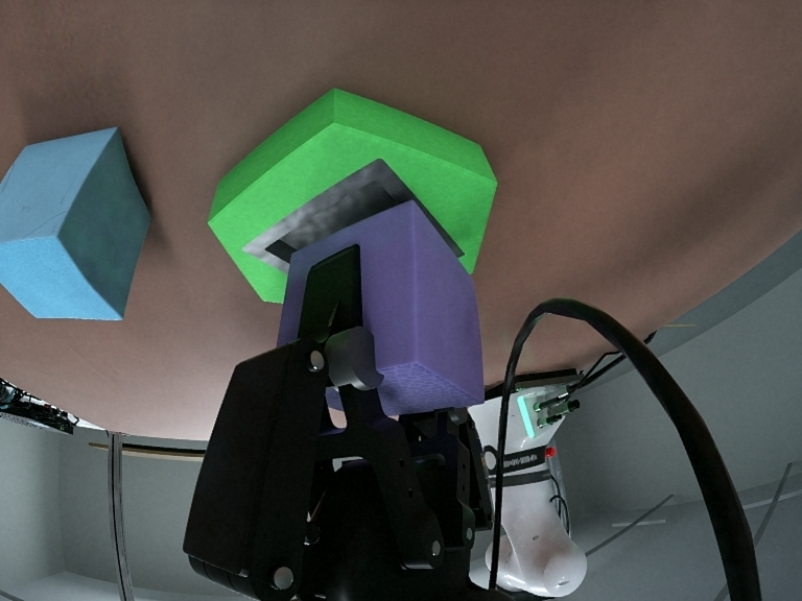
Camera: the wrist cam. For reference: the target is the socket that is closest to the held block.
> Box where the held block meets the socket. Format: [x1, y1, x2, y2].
[150, 70, 540, 460]
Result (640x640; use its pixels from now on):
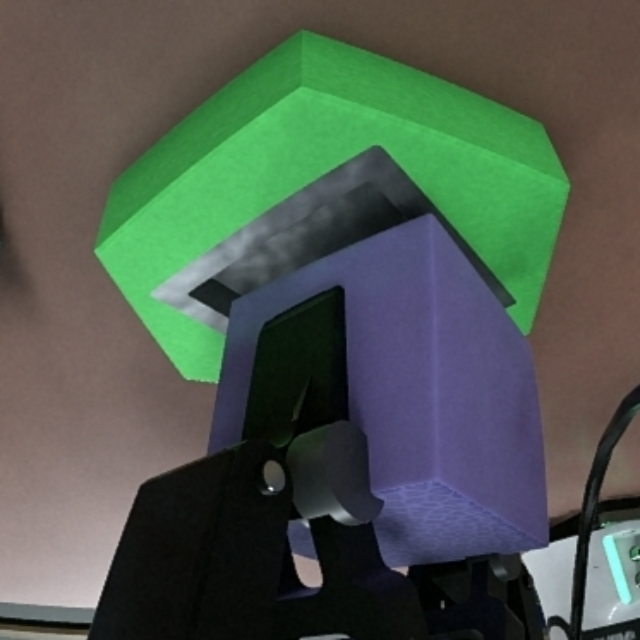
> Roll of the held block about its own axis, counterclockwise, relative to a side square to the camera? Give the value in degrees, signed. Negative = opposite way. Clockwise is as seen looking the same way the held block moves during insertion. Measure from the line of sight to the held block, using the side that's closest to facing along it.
+33
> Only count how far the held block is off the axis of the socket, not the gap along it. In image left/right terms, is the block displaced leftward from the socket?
No
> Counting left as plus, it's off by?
-12.0 mm
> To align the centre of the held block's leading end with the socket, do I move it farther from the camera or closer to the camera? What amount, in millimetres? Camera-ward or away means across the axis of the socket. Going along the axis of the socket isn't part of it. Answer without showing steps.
farther, 3.7 mm
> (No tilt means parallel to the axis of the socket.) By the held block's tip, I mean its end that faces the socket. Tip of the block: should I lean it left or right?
Left.
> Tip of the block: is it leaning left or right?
Right.
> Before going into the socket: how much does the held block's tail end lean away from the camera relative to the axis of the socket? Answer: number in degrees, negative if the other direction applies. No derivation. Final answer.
-2
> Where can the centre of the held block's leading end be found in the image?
[388, 321]
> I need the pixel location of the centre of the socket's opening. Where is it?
[342, 296]
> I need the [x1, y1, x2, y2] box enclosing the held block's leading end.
[230, 209, 532, 394]
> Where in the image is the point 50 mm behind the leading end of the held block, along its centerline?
[384, 499]
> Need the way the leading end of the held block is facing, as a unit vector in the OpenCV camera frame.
[0.00, -0.87, 0.50]
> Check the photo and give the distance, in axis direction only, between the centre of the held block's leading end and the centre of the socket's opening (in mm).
13.3 mm
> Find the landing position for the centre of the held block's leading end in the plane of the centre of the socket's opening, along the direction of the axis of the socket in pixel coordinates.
[382, 283]
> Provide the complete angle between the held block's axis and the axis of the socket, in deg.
8°
